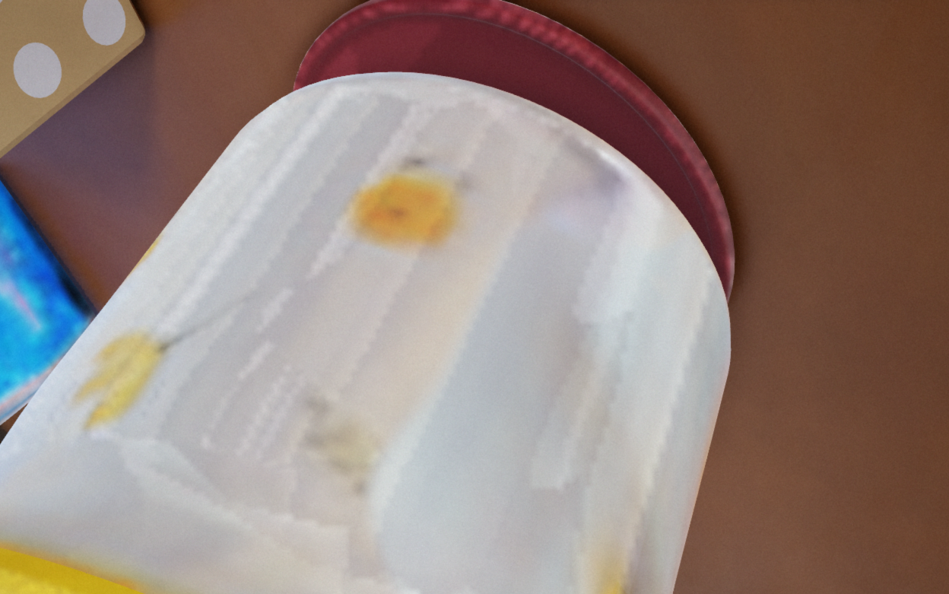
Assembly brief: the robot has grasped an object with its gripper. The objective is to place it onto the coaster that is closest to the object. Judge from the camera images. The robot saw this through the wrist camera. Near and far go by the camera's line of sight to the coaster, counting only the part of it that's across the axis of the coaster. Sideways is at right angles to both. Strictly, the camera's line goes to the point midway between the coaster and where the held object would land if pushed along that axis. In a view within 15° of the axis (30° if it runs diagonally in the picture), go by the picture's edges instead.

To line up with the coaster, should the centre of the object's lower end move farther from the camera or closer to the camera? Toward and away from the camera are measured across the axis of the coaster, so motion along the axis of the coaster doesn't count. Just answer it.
farther
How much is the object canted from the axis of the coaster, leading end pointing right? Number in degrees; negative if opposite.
-7.4
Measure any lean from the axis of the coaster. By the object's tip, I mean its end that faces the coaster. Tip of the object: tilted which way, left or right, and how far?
7.4° to the left
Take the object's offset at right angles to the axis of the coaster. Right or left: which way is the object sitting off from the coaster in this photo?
right
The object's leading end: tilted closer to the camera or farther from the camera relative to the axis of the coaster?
farther
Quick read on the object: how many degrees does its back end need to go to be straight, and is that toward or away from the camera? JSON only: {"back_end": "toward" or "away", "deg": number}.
{"back_end": "away", "deg": 3.5}
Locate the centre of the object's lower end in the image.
[471, 280]
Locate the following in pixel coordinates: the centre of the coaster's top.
[492, 219]
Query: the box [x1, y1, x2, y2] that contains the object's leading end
[241, 66, 724, 436]
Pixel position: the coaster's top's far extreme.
[418, 325]
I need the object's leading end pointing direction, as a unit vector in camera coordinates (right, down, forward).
[0.34, -0.72, 0.61]
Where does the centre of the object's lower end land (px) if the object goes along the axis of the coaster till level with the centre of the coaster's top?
[519, 212]
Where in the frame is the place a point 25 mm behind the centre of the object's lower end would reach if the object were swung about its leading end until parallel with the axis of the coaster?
[395, 386]
